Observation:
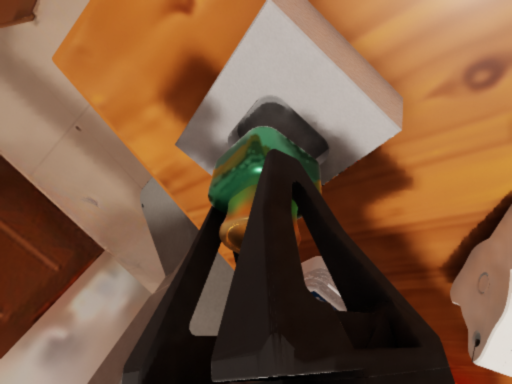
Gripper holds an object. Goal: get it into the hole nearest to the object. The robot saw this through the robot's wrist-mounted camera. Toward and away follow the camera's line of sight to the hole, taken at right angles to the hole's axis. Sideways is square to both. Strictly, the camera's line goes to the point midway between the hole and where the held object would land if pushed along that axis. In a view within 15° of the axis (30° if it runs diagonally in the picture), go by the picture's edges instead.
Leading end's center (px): (266, 164)
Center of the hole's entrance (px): (275, 147)
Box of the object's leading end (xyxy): [209, 116, 326, 200]
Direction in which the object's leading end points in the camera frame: [0.10, -0.78, 0.62]
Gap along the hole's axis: 8 mm
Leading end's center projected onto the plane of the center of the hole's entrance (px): (272, 155)
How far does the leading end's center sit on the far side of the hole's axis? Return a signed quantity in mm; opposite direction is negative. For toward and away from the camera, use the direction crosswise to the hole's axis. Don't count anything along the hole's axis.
+5
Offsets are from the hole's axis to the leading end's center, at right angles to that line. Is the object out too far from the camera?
Yes
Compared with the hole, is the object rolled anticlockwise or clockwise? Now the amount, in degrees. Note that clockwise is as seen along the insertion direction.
6 degrees clockwise
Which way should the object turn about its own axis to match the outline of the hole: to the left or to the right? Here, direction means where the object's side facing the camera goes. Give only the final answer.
Left
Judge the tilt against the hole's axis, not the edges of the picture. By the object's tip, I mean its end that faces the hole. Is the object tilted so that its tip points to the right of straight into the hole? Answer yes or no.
no
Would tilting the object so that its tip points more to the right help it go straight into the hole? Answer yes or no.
yes
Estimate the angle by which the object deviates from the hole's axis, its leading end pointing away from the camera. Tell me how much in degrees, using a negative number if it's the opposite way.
-4
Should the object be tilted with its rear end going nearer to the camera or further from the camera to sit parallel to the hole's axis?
Nearer
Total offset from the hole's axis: 5 mm
